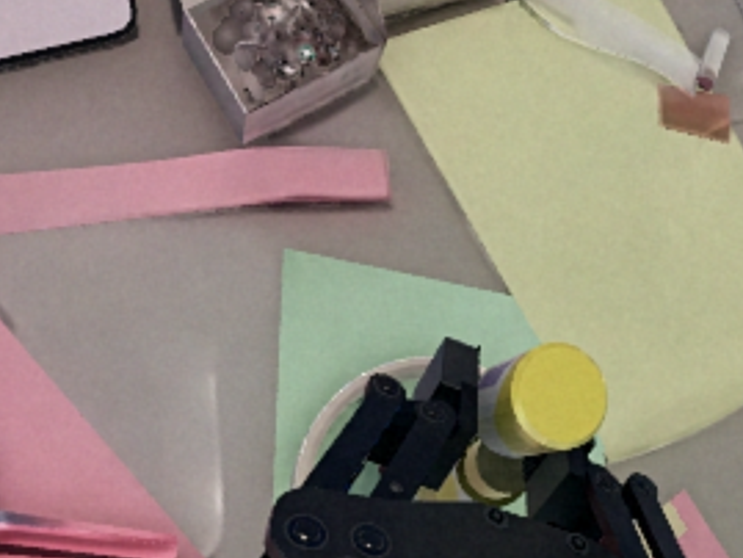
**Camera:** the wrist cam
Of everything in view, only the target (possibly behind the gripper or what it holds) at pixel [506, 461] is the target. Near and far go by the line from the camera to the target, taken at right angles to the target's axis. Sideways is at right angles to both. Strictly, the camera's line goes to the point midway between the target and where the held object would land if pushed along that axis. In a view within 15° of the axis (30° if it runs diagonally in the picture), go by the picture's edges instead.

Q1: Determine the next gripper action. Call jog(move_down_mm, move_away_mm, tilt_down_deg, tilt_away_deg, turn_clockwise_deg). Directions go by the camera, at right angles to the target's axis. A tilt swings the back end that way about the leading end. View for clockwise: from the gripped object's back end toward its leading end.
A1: jog(9.8, 5.0, -6, 0, 0)
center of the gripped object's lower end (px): [514, 409]
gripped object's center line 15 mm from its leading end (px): [543, 400]
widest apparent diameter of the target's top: 66 px
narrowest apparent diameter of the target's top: 60 px
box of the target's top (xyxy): [475, 429, 537, 494]
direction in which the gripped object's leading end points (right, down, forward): [-0.42, 0.11, 0.90]
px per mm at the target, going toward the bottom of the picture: 4.0
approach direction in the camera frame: [-0.37, 0.20, 0.91]
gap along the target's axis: 30 mm
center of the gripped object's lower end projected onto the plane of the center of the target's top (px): [471, 435]
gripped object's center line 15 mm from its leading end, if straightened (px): [540, 393]
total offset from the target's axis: 11 mm
